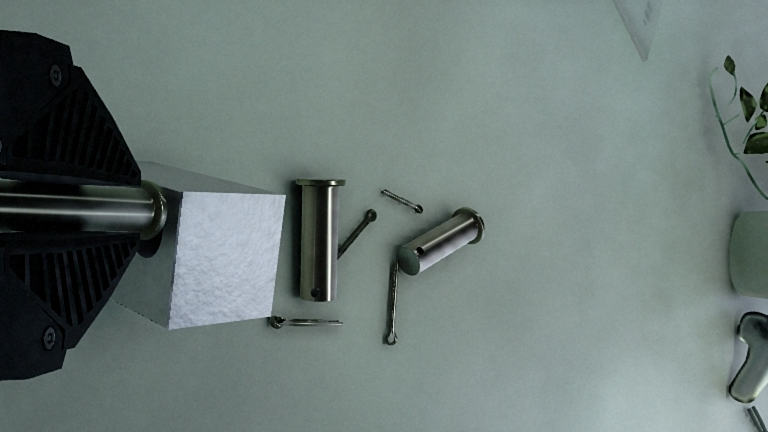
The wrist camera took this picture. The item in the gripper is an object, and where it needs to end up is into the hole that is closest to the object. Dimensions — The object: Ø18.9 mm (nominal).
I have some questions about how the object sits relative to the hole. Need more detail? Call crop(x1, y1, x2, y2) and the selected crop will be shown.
crop(0, 70, 290, 360)
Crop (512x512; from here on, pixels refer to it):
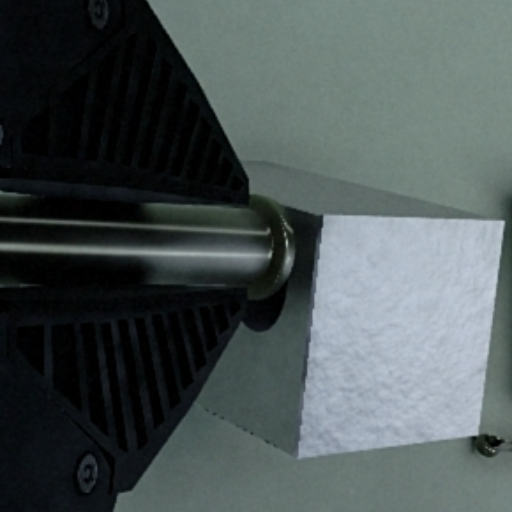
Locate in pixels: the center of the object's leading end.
(260, 247)
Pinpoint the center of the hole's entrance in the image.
(258, 279)
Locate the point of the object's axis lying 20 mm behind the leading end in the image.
(164, 244)
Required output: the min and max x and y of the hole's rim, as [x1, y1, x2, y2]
[231, 226, 287, 332]
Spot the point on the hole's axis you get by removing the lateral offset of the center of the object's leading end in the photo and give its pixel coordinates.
(234, 279)
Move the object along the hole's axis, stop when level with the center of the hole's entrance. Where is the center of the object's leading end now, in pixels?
(284, 247)
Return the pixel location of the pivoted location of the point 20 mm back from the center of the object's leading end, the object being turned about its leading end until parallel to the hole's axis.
(151, 245)
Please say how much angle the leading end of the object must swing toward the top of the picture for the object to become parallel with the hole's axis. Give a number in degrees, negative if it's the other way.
+1
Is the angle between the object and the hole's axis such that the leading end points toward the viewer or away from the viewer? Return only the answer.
Away
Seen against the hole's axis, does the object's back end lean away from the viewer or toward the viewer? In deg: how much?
11 degrees toward
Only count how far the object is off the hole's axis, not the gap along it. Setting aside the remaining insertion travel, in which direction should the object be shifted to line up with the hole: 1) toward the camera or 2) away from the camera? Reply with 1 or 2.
2
